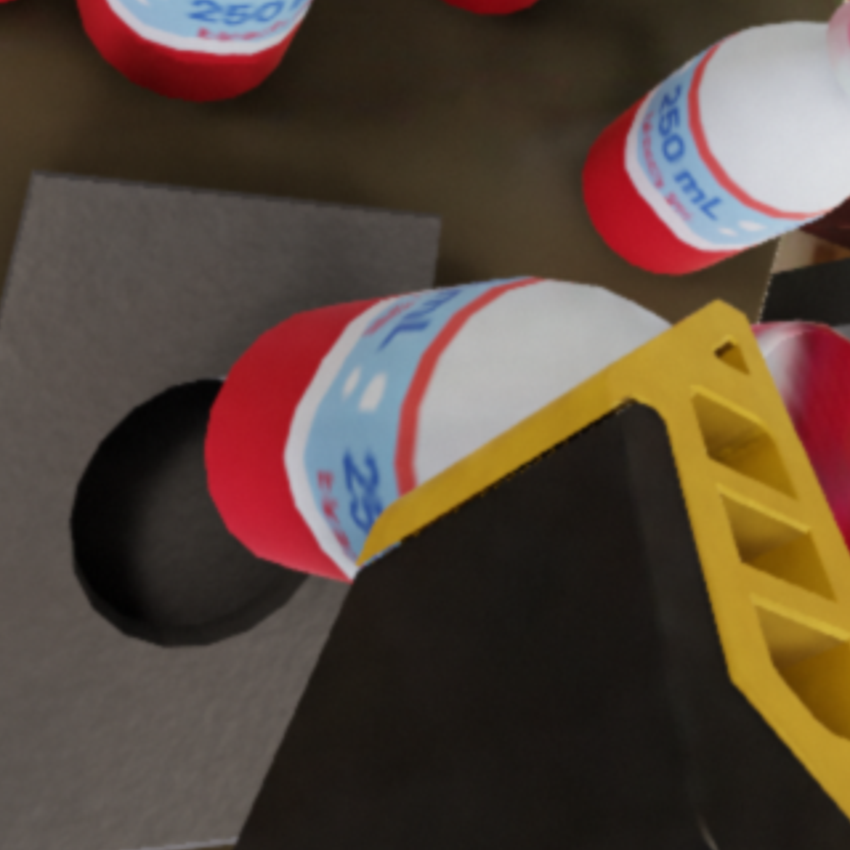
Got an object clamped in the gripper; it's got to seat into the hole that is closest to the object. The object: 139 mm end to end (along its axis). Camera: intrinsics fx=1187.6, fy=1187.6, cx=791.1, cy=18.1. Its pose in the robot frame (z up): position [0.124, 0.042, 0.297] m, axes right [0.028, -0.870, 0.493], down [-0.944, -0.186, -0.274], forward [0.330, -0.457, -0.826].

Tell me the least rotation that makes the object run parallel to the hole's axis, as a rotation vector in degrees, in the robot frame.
[-13, 0, 0]

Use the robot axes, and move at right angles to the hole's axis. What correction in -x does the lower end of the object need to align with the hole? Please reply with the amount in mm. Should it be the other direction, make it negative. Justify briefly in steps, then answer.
Move right ≈ -16.8 mm, along [0.03, -1.00, 0.00]
Move down in the image ≈ 13.4 mm, along [-1.00, -0.03, 0.00]
x: -16.8 × 0.03 + 13.4 × -1.0 = -13.9 mm
So: 13.9

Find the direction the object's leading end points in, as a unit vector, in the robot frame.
[-0.01, 0.22, -0.98]

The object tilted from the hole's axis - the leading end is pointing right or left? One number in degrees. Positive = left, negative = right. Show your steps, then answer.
Leading end at (321, 432)
50 mm back along its center line: (442, 436)
If it were straight, that would be at (374, 437)
The difference has a component of 70.0 px right
At about 6.35 px/mm, that's 70.0 / 6.35 = 11.0 mm
Its tail end leans asin(11.0 / 50) = 13° that way, so its leading end points left
So: 13

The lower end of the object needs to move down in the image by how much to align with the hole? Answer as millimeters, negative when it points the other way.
13.4

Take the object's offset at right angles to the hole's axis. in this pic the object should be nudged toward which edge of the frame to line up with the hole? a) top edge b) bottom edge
b

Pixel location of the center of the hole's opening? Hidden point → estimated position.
(210, 507)

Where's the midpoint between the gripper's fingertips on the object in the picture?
(775, 386)

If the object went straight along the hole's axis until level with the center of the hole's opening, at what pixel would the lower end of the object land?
(312, 431)
